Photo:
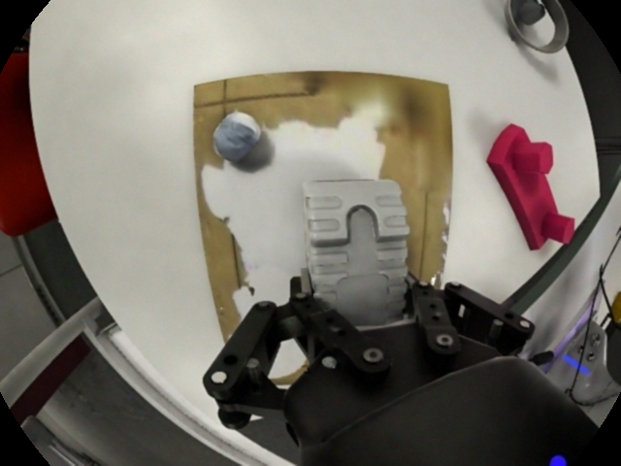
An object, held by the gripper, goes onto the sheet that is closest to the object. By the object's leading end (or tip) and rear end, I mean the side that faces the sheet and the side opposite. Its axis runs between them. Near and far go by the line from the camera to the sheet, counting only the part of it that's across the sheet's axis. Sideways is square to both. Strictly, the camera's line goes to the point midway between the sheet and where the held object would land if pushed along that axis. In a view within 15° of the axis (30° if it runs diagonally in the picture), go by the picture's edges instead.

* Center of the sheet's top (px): [334, 257]
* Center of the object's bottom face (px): [343, 273]
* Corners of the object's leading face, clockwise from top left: [302, 181], [379, 179], [371, 339], [311, 346]
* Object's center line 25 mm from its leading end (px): [350, 287]
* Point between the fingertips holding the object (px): [347, 275]
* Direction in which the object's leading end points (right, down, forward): [-0.06, -0.24, 0.97]
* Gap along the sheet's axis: 10.0 mm
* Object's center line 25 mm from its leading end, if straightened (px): [350, 288]
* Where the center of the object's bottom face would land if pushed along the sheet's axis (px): [341, 268]

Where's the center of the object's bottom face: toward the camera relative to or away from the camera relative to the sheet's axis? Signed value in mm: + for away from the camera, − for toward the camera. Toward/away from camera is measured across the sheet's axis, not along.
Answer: 10.5

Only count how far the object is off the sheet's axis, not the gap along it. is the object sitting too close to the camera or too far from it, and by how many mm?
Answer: too far from the camera, 10.5 mm

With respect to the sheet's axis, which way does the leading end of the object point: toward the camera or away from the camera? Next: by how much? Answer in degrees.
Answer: 0°
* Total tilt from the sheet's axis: 0°
